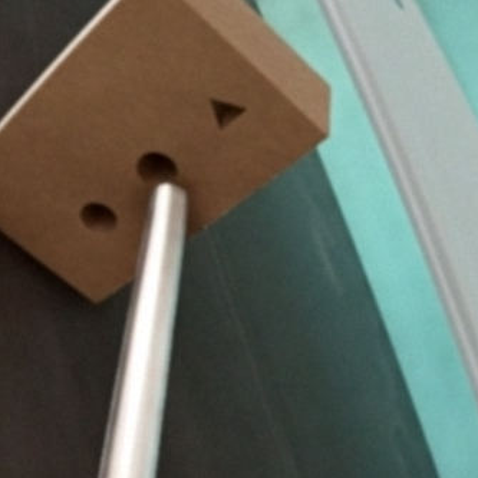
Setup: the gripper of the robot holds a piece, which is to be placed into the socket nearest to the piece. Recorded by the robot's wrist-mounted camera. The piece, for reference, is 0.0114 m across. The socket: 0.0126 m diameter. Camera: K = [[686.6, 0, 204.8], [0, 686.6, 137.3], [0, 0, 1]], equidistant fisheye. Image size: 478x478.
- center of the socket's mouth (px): (157, 169)
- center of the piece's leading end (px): (169, 199)
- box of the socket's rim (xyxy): [136, 152, 177, 186]
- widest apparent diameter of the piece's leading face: 38 px
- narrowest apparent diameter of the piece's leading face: 28 px
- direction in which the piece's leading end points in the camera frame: [0.06, -0.58, 0.81]
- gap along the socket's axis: 4 mm
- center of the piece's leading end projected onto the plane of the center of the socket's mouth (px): (171, 192)
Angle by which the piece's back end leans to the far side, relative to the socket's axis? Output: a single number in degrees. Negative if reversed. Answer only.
0
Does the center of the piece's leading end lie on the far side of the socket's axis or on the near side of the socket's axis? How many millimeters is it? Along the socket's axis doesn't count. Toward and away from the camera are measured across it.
far side, 6 mm
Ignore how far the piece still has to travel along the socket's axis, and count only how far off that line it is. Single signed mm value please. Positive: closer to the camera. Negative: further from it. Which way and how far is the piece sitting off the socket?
-6
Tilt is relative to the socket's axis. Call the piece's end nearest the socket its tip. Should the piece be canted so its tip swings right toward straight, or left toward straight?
Right
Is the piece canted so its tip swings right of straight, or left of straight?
Left
